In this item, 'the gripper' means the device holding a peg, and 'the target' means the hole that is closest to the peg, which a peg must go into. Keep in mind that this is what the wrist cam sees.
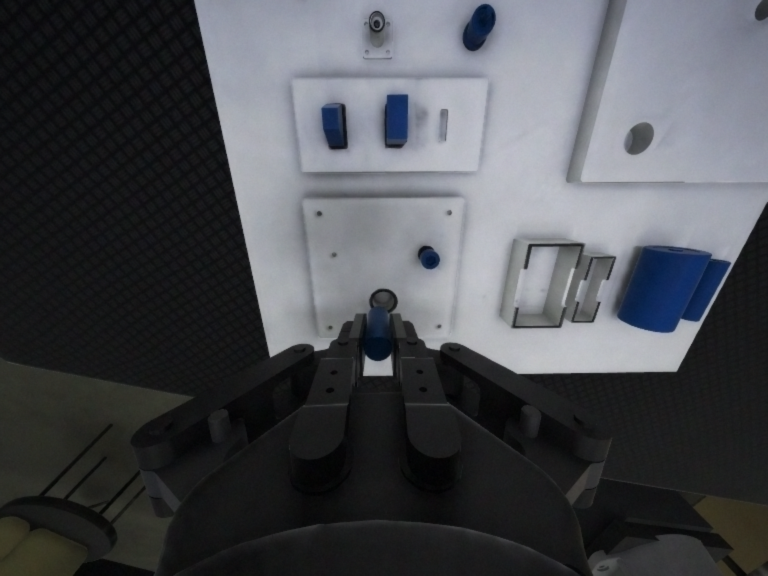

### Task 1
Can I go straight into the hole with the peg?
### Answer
No. Swing the peg's back end 6° further from the camera, pivoting on its leading end. Shift the peg 3.9 mm to the right and 5.4 mm nearer to the camera. Then push it straight in.
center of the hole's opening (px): (383, 301)
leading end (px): (378, 316)
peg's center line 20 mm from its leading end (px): (378, 327)
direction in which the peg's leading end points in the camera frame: [-0.02, -0.26, 0.97]
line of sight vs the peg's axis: 22°
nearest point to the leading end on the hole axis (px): (383, 309)
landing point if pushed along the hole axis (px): (378, 307)
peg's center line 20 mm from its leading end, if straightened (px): (377, 330)
